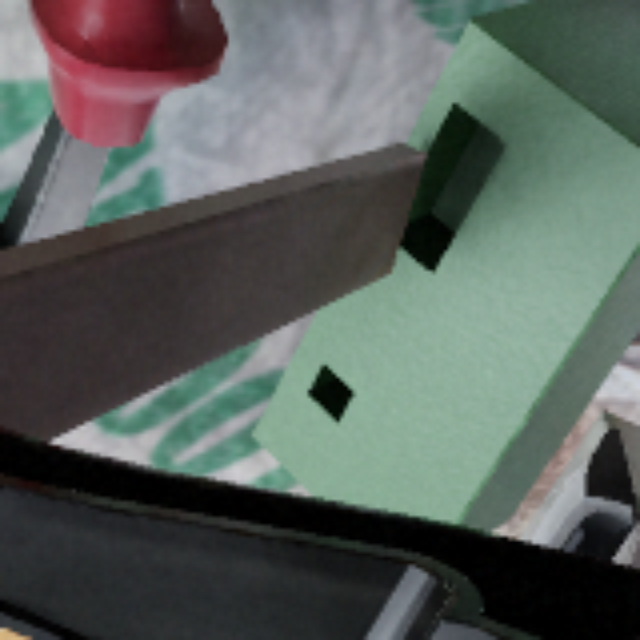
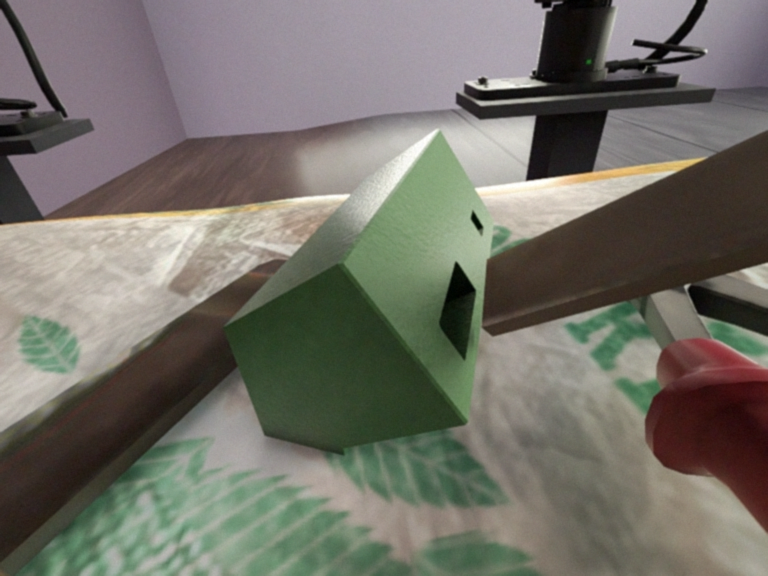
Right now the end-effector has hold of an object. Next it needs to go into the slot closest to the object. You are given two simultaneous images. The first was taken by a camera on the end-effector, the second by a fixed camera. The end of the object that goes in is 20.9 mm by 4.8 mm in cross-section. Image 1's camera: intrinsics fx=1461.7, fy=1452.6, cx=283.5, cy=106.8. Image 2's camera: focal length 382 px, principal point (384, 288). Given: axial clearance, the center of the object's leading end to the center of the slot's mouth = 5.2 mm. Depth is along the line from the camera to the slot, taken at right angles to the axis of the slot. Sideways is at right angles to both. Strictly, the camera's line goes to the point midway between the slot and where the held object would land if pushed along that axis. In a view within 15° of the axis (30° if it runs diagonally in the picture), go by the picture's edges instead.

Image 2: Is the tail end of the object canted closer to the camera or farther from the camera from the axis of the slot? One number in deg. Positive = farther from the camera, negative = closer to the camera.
-11
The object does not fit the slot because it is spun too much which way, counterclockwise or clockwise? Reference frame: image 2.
counterclockwise
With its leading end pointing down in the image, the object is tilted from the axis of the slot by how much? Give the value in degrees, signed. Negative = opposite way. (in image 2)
0
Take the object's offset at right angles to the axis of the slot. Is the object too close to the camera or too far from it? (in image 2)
Too far
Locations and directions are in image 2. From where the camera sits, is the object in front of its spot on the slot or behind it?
behind
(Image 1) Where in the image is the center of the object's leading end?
(397, 209)
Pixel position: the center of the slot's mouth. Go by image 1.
(443, 190)
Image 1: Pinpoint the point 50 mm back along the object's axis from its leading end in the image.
(228, 275)
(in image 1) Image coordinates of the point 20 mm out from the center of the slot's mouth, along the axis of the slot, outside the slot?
(367, 222)
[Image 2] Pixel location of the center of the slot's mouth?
(460, 305)
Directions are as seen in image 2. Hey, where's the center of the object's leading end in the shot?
(487, 295)
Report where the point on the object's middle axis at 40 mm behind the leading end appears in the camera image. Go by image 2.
(687, 221)
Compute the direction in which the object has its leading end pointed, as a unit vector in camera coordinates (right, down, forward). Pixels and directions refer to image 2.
[-0.65, 0.33, 0.69]
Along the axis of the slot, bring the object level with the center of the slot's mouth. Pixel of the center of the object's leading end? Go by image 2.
(468, 303)
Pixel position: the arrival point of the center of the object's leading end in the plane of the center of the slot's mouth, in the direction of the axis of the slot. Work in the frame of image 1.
(416, 201)
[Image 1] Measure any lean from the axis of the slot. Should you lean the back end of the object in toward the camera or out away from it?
away
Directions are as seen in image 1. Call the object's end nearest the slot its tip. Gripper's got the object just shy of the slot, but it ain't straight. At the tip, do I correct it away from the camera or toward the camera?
Toward
